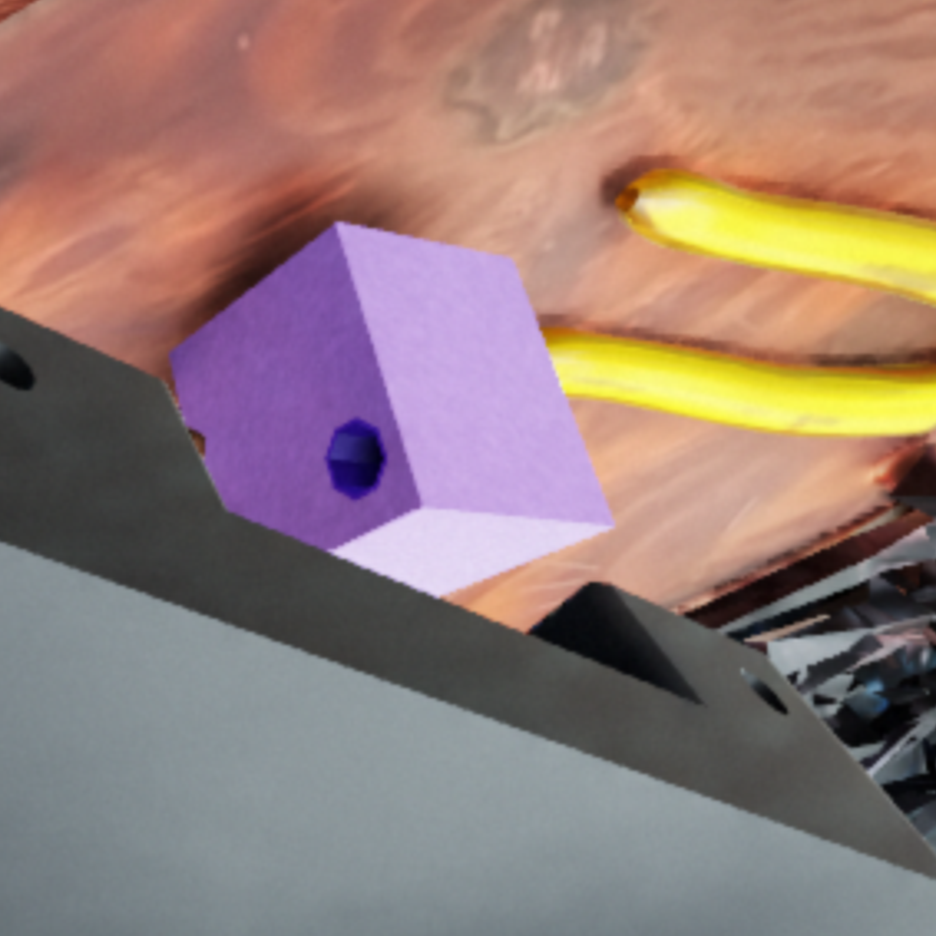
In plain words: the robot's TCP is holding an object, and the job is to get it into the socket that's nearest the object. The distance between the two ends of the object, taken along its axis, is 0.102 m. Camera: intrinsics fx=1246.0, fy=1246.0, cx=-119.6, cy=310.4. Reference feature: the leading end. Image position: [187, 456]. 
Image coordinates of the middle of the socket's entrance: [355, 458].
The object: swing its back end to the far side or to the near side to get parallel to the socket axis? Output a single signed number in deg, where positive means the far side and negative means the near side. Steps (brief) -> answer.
If it were straight, the object would be seen about 53° from end-on
It's seen about 57° from end-on
Its back end leans 57 - 53 = 4° to the far side, so its leading end points to the near side
So: -4
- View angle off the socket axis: 46°
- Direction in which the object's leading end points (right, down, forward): [0.86, 0.41, 0.30]
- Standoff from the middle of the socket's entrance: 28.4 mm
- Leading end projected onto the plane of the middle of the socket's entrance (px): [351, 474]
